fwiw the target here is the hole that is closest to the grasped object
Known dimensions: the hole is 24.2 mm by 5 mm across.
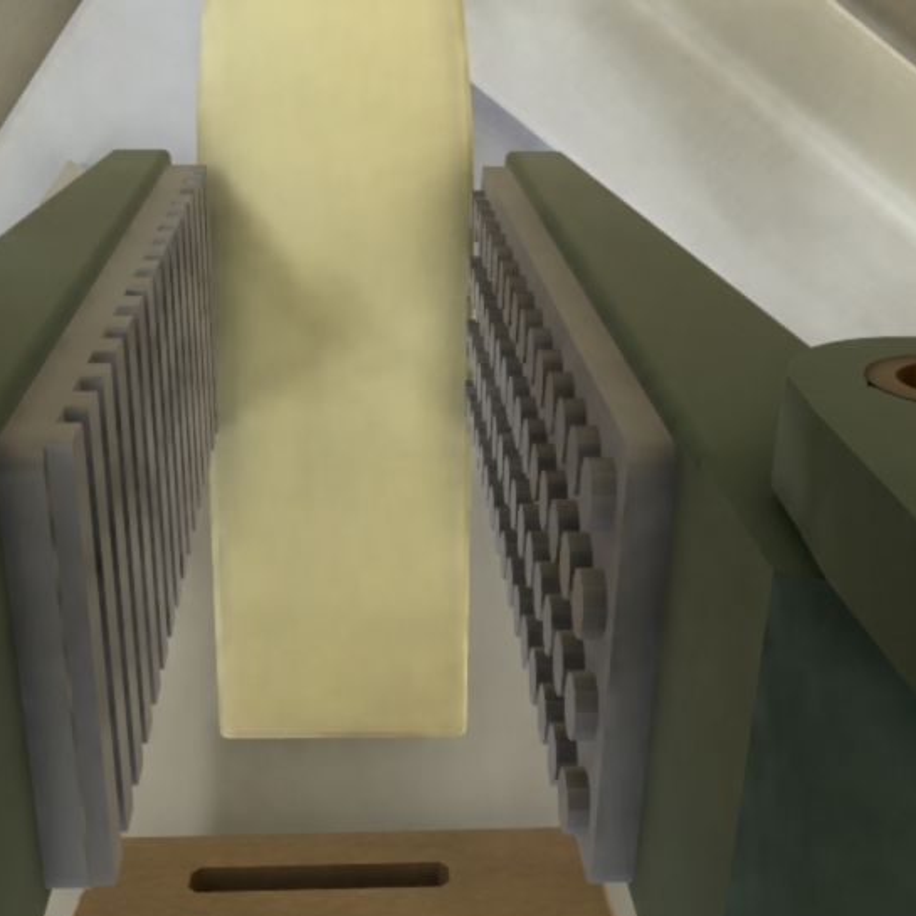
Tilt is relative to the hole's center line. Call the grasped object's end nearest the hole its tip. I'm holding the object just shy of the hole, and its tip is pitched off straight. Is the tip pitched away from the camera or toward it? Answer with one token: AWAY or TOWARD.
TOWARD
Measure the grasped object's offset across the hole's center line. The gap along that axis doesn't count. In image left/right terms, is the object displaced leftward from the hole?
No
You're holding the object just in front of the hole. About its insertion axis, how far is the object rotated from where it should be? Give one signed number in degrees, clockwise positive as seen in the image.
-2°
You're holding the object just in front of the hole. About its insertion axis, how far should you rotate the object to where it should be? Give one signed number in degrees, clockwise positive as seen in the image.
+2°
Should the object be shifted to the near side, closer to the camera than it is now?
Yes
